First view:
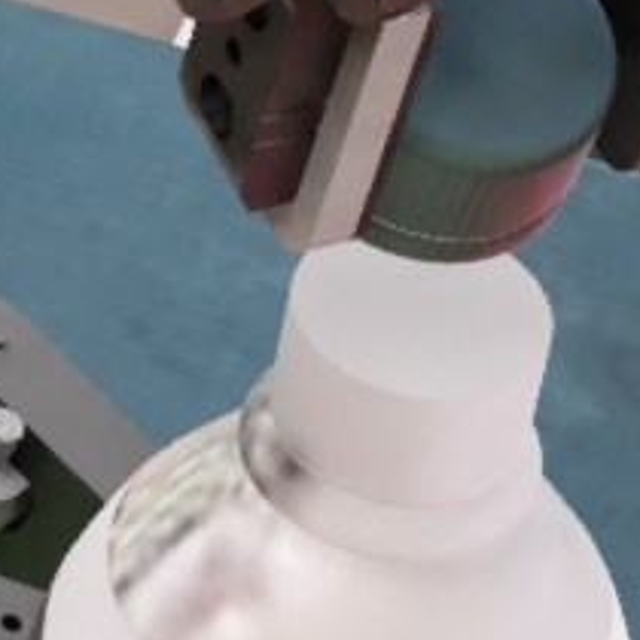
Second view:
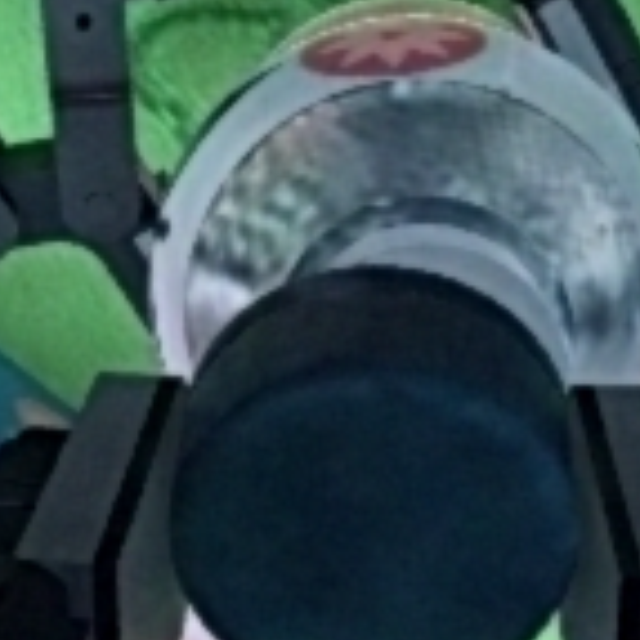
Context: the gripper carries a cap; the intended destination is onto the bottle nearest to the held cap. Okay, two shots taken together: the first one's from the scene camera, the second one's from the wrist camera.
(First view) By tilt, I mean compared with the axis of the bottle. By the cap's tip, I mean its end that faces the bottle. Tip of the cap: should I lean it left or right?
Right.
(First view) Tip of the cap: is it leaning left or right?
Left.
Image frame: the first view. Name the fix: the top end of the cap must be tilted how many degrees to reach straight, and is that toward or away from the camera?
14 degrees away from the camera
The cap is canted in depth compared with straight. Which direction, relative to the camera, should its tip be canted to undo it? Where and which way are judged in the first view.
Toward the camera
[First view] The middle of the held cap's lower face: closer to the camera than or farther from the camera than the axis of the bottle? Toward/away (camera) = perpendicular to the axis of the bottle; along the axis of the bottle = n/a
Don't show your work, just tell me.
closer
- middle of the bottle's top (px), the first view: [422, 307]
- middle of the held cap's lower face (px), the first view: [419, 130]
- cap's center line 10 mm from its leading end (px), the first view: [449, 75]
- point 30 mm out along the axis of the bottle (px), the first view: [470, 81]
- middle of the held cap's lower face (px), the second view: [377, 435]
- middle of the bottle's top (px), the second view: [427, 384]
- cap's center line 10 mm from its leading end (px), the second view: [374, 499]
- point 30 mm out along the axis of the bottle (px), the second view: [434, 458]
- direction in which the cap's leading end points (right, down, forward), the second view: [-0.01, -0.24, 0.97]
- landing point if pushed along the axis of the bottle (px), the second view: [378, 378]
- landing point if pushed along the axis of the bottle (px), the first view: [381, 313]
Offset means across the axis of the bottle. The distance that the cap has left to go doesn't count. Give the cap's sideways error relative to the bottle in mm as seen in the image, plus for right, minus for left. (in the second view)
-4.5 mm
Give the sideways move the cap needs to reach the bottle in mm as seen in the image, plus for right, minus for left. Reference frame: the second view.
+4.5 mm
